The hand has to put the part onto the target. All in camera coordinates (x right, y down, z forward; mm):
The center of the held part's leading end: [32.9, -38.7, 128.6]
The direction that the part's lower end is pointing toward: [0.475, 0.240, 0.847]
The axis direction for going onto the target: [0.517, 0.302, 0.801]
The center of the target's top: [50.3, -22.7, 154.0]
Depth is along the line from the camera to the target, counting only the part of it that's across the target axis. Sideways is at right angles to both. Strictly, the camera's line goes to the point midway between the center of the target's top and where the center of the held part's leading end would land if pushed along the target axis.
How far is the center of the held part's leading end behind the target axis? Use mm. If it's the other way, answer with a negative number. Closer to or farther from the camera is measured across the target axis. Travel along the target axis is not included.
5.5
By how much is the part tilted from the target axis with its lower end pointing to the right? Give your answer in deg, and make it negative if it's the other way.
-1
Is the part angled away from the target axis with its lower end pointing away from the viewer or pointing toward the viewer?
away
